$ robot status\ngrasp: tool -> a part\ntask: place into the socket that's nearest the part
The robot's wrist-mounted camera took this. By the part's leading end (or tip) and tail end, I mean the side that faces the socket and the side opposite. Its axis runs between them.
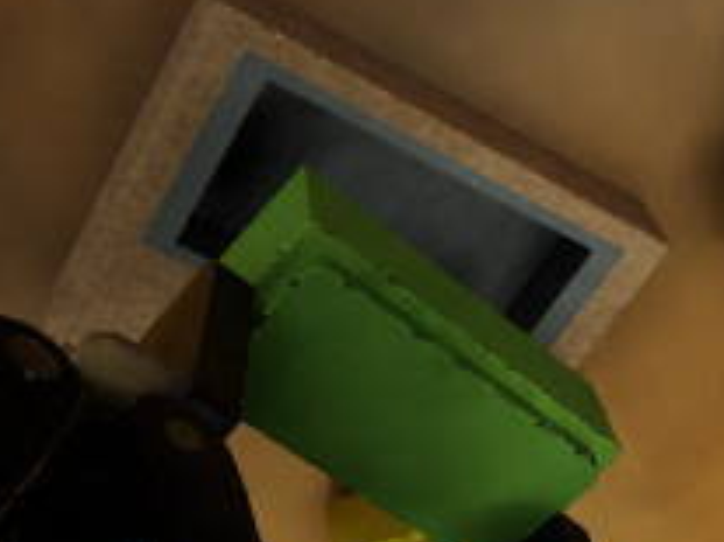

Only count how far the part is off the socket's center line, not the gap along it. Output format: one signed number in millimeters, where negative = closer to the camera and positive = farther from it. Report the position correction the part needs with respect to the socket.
-7
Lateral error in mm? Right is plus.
-2 mm
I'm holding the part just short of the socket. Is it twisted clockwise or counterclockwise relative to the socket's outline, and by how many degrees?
Clockwise, 11 degrees.
